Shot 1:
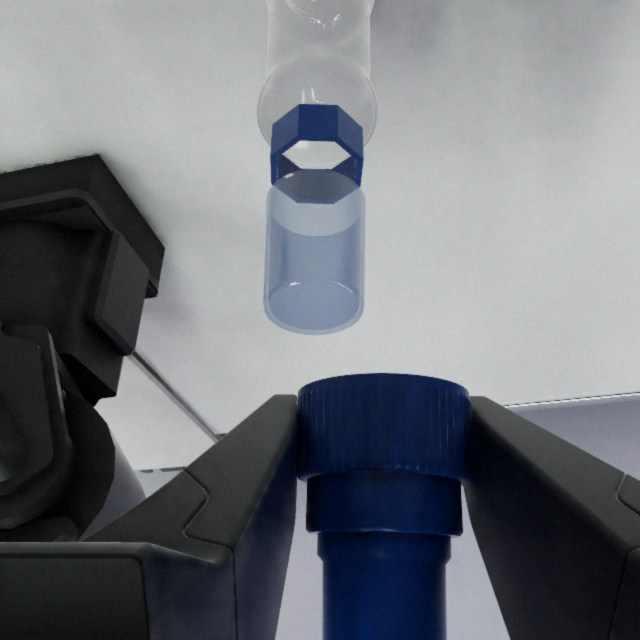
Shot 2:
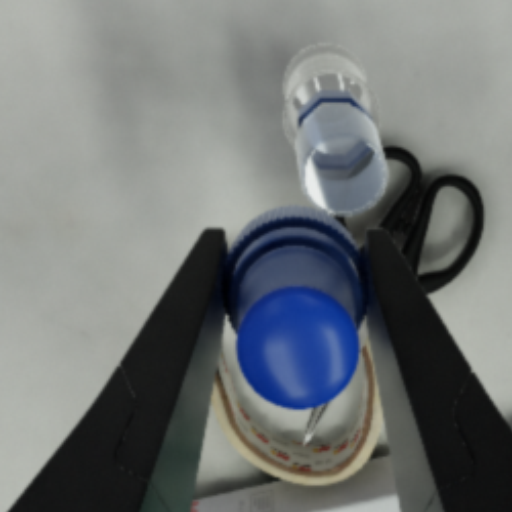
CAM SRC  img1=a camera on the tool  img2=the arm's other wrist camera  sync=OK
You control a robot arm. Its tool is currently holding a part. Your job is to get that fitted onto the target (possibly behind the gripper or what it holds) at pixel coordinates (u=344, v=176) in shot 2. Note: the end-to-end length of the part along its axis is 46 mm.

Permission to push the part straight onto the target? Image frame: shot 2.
No. Swing the part's back end 12° away from the camera, pivoting on its leading end. Shift the part 12.7 mm right and 11.4 mm towards the camera. Then guide it straight on.
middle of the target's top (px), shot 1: [313, 310]
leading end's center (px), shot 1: [382, 394]
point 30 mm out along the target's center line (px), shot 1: [310, 451]
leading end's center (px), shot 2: [294, 273]
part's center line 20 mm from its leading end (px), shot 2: [295, 300]
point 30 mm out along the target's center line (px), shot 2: [354, 226]
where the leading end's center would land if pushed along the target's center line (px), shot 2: [294, 226]
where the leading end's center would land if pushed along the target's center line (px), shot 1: [377, 273]
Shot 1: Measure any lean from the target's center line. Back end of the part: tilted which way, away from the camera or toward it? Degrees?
Away from the camera, 12°
